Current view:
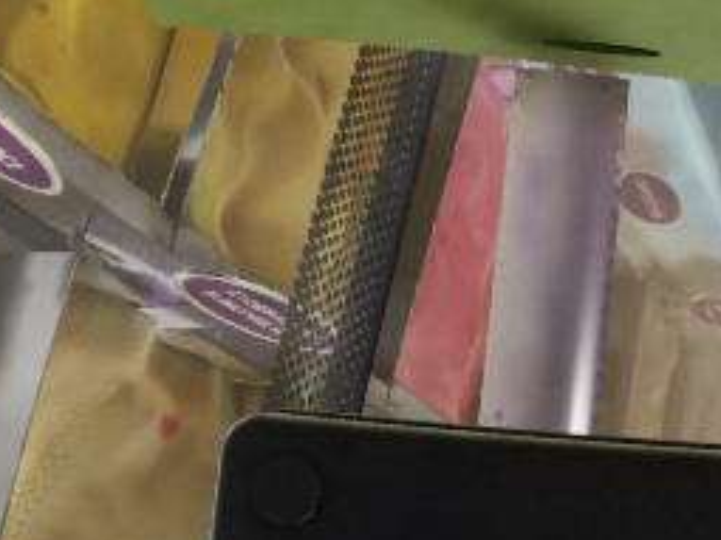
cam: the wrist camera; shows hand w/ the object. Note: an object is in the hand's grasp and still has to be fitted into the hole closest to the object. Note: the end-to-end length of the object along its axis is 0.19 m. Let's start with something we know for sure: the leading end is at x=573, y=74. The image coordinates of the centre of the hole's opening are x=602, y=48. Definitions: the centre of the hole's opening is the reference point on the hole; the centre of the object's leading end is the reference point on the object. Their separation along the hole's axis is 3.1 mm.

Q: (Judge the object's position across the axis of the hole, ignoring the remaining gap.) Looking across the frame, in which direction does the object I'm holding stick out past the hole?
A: To the left.
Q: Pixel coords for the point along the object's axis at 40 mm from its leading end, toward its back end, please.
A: x=545, y=355
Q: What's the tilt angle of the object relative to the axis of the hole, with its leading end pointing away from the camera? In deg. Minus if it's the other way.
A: -5
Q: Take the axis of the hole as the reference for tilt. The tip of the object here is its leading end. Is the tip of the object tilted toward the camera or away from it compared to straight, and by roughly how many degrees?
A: Toward the camera, 5°
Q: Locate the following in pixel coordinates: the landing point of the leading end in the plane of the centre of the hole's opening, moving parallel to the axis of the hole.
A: x=574, y=54
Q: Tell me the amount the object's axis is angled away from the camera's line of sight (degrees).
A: 74 degrees
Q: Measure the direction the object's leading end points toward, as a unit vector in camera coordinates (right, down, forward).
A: [0.10, -0.99, 0.10]
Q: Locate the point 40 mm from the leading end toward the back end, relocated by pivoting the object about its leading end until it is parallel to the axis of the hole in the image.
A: x=544, y=353
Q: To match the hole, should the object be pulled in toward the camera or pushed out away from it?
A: Pulled in
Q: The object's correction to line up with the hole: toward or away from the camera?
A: Toward
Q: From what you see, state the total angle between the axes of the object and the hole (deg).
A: 5 degrees
